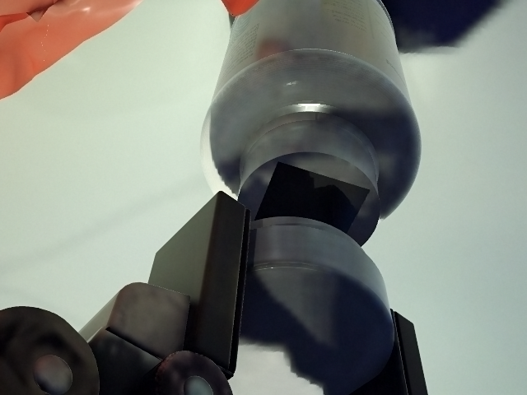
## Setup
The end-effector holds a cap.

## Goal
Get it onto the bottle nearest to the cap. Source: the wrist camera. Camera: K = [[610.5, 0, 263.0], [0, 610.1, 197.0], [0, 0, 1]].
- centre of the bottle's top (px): [307, 212]
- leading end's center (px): [286, 287]
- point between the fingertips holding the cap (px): [288, 283]
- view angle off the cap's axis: 43.0°
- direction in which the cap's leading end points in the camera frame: [0.03, -0.57, 0.82]
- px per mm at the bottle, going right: 4.5
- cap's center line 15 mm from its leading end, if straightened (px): [282, 344]
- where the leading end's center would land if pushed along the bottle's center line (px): [289, 231]
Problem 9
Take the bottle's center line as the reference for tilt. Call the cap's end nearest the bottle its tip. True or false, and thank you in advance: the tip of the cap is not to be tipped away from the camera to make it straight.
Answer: True
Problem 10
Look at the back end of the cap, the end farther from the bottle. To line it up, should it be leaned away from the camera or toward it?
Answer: Away
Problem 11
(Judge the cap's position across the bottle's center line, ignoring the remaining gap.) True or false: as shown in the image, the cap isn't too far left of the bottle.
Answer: False
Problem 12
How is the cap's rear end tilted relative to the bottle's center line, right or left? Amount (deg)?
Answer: right, 2.5°
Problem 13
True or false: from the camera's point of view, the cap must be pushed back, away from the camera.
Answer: False
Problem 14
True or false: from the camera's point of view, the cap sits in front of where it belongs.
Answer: False
